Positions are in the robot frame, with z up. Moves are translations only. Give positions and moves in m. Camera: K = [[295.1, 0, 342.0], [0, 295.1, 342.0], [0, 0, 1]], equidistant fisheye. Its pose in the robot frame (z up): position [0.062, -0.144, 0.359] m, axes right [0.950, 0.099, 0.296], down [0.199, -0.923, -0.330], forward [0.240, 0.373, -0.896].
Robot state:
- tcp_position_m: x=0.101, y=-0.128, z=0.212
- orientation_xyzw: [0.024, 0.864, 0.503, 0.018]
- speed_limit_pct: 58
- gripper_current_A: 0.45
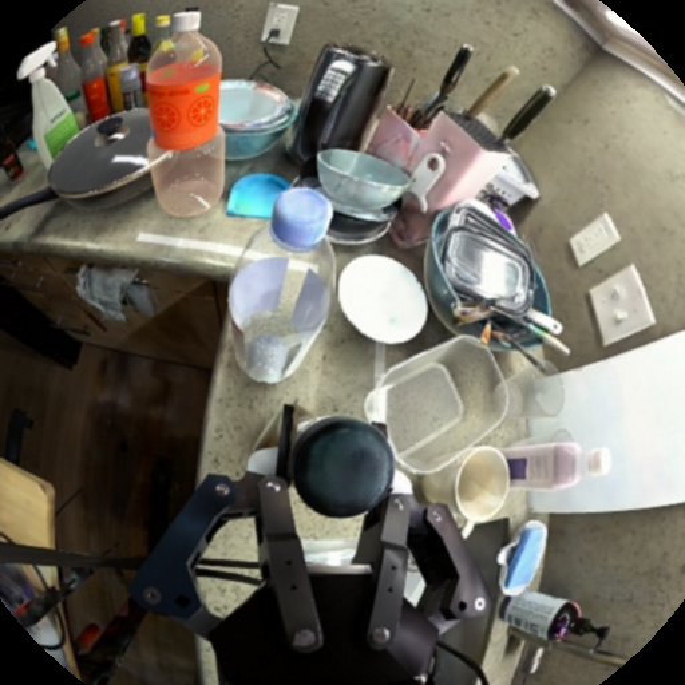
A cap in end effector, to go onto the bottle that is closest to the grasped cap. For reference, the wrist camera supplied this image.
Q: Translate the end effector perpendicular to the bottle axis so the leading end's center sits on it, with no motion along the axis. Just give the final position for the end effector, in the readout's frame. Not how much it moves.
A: x=0.103, y=-0.123, z=0.212
